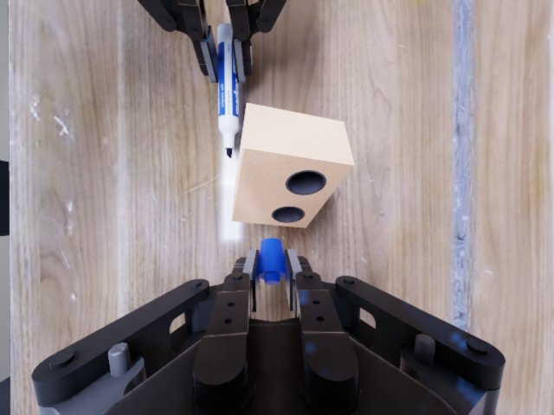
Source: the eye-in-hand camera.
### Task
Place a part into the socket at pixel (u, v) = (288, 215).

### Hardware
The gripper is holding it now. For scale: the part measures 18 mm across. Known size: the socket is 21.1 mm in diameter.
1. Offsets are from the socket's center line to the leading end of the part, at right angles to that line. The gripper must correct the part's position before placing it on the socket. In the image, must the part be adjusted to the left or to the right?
To the right
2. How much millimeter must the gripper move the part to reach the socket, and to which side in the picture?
12 mm to the right
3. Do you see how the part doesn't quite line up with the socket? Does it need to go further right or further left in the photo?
It needs to go further right.
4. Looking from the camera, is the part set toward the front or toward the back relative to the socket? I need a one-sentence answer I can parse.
It is set toward the back.
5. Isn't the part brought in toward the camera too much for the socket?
No
